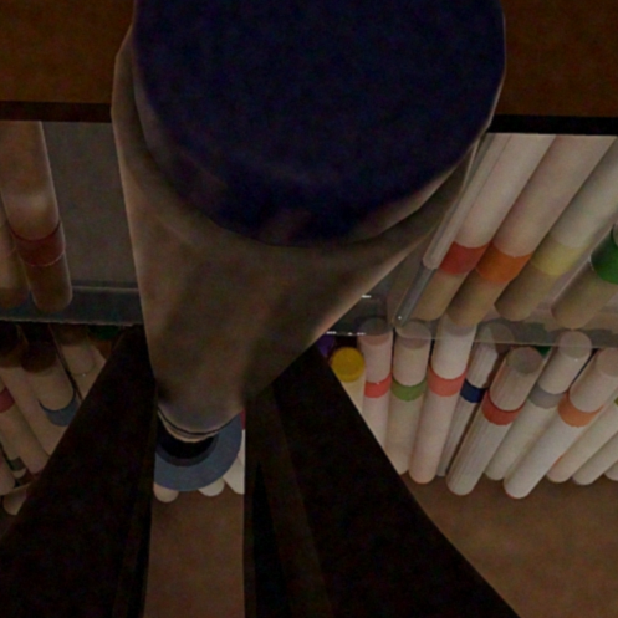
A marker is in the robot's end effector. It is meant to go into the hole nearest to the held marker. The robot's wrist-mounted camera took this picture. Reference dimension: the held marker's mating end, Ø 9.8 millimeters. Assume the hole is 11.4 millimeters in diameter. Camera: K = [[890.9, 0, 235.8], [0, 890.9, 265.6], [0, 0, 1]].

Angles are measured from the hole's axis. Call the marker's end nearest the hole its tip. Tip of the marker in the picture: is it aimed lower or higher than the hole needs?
lower

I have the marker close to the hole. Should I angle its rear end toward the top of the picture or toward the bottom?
Bottom

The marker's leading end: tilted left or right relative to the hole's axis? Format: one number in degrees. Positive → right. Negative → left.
-1

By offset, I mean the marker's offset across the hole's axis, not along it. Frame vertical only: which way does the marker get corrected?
Toward the bottom

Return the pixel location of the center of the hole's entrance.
(184, 431)

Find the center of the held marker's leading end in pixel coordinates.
(191, 411)

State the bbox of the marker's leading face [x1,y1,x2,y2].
[161, 381, 221, 442]

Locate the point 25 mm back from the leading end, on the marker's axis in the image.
(196, 398)

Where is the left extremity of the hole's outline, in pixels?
(149, 431)

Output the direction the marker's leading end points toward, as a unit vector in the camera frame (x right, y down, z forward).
[-0.07, 0.23, 0.97]

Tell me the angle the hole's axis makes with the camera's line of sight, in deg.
2

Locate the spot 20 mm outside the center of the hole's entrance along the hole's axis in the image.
(183, 435)

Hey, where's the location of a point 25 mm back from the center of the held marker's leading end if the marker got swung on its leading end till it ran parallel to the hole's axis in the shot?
(191, 413)

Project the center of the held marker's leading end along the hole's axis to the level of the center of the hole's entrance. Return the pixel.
(191, 411)
